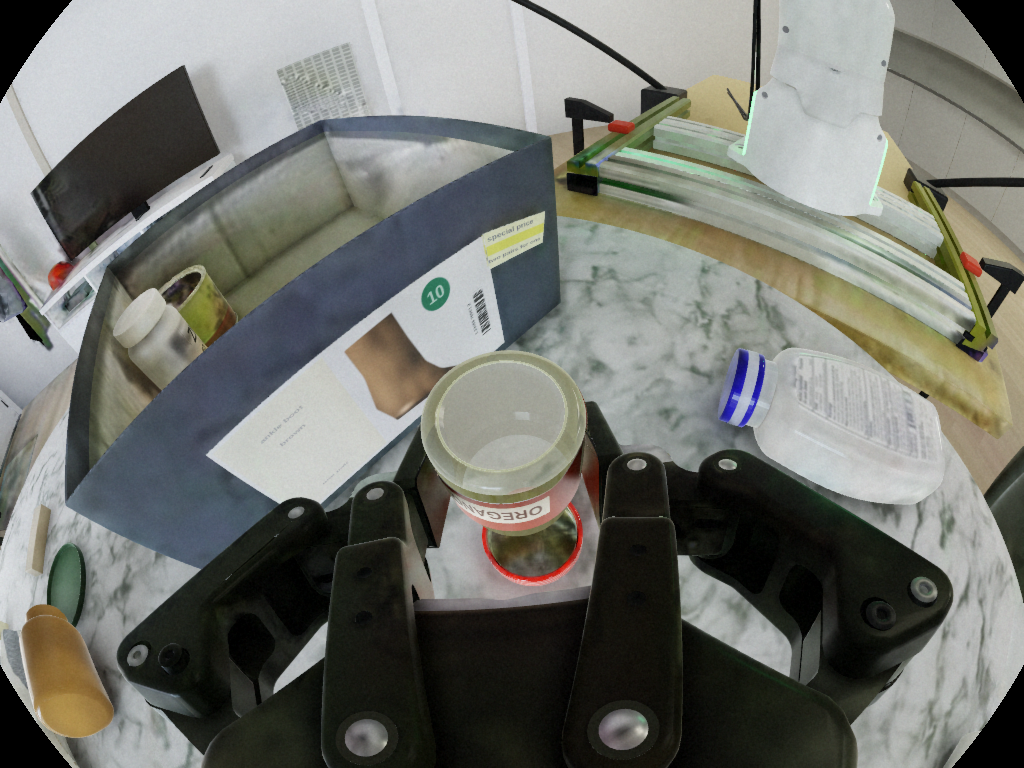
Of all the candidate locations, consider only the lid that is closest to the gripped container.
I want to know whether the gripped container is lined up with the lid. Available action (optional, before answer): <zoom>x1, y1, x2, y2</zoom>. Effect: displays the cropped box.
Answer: <zoom>350, 380, 630, 660</zoom>
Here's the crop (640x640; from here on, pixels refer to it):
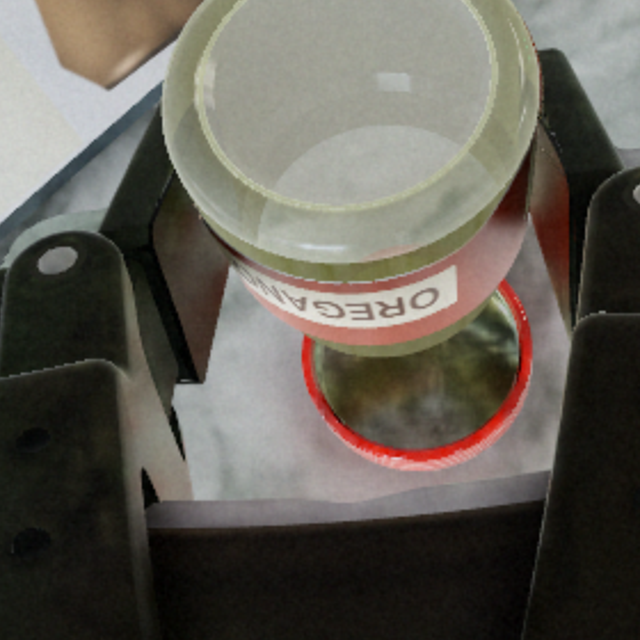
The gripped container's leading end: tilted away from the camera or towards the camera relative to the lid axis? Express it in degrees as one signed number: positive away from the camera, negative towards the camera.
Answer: +0.5
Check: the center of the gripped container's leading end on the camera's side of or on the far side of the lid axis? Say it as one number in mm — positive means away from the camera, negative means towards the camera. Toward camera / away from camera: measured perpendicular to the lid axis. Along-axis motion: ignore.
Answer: +9.1
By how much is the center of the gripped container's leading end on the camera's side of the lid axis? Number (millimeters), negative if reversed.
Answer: -9.1
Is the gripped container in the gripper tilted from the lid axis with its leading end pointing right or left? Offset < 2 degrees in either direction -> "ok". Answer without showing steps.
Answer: ok
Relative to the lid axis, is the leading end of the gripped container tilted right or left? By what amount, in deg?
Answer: left, 1.2 degrees
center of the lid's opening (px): [415, 347]
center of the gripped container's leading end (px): [382, 235]
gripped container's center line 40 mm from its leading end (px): [351, 108]
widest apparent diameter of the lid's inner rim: 214 px
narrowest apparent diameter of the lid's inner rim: 198 px
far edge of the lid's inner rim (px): [386, 254]
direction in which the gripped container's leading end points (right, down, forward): [0.10, 0.59, 0.80]
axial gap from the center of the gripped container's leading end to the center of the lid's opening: 35.4 mm
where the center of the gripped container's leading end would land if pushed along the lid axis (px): [403, 304]
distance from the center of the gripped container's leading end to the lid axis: 9.1 mm
